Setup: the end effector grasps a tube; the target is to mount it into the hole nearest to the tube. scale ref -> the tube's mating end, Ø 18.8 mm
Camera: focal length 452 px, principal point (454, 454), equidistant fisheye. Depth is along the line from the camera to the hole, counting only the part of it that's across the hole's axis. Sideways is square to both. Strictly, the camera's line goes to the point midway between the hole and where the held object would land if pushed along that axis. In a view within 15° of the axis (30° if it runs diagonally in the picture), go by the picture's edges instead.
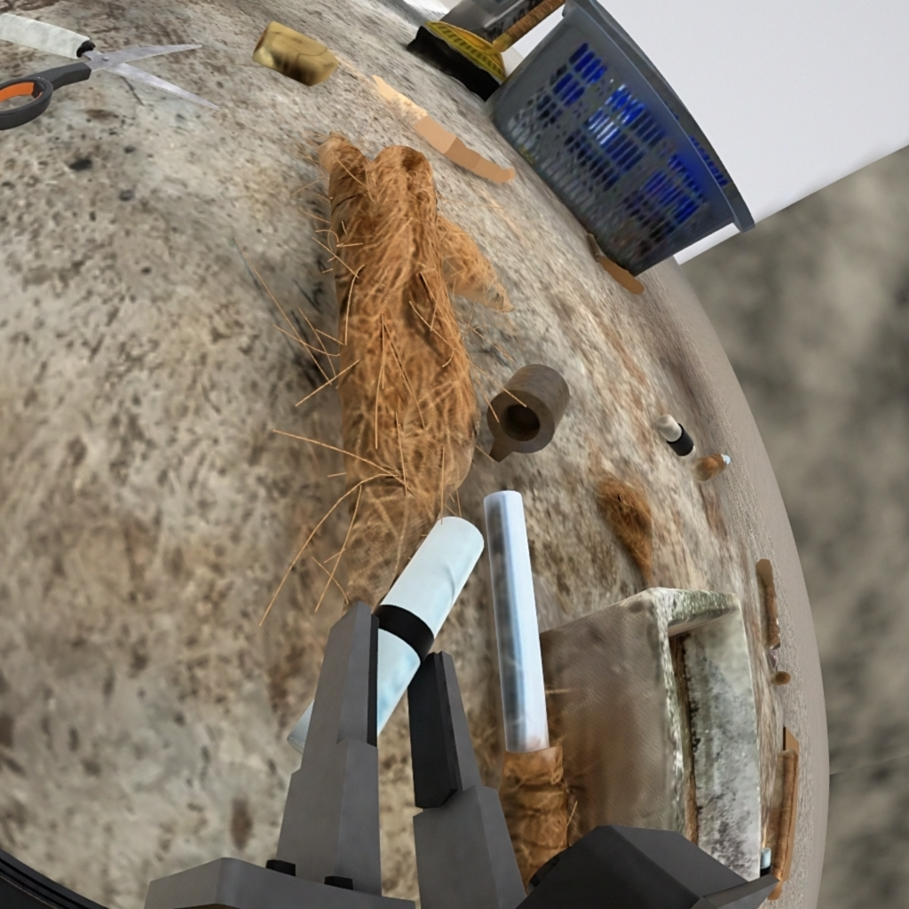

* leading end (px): (459, 537)
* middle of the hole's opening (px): (519, 423)
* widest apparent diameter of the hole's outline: 42 px
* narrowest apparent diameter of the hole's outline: 35 px
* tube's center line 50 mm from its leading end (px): (391, 646)
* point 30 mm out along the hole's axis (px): (499, 453)
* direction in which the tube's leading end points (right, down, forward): [0.39, -0.51, 0.77]
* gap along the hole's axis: 86.5 mm
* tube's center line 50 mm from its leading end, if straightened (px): (387, 646)
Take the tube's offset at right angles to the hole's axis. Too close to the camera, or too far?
Too close.
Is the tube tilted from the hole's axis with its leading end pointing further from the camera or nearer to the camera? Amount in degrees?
further, 1°
